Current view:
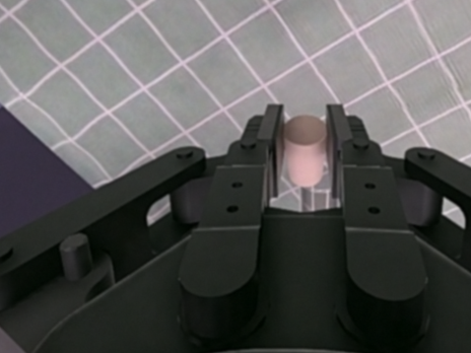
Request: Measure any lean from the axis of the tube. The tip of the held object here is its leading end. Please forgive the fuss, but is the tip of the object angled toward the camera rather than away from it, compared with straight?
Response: No

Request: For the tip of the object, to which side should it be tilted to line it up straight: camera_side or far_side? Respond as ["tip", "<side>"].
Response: ["tip", "camera_side"]

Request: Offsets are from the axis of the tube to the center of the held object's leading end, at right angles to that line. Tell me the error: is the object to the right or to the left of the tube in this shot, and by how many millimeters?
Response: To the left, 7 millimeters

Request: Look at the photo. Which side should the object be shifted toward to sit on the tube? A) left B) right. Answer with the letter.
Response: B

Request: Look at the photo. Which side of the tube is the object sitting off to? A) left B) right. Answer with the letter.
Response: A
